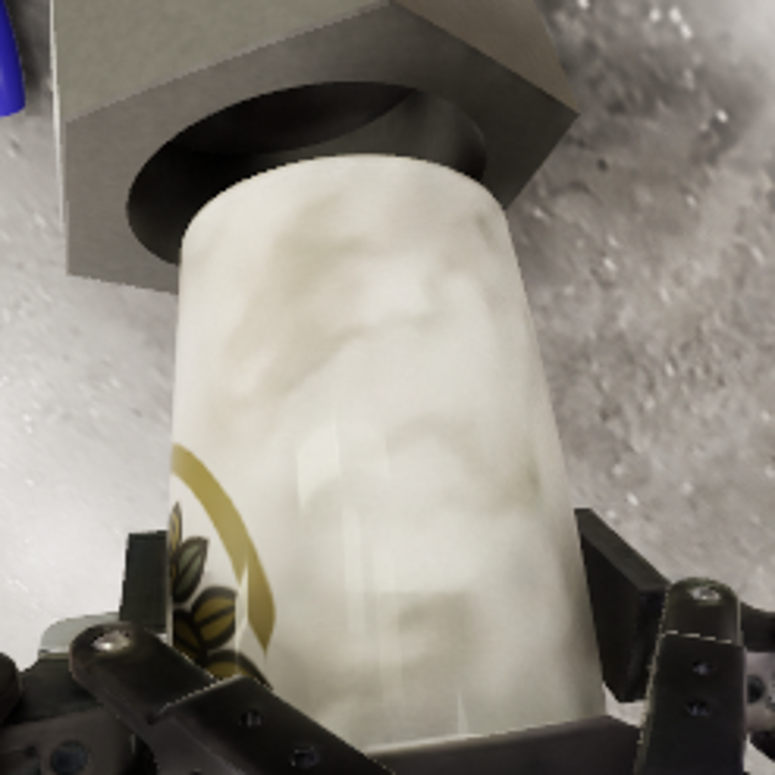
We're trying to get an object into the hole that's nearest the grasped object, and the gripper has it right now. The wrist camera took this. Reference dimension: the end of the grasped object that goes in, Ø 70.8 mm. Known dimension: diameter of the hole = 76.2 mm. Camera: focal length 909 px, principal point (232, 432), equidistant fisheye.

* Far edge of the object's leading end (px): (354, 295)

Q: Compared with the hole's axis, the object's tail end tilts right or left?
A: Left
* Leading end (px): (343, 234)
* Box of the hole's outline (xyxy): [127, 81, 485, 278]

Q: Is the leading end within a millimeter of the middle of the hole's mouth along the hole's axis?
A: No
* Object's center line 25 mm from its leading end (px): (355, 349)
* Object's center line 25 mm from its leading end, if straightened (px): (368, 346)
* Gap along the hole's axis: 10.8 mm
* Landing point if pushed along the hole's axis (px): (332, 189)
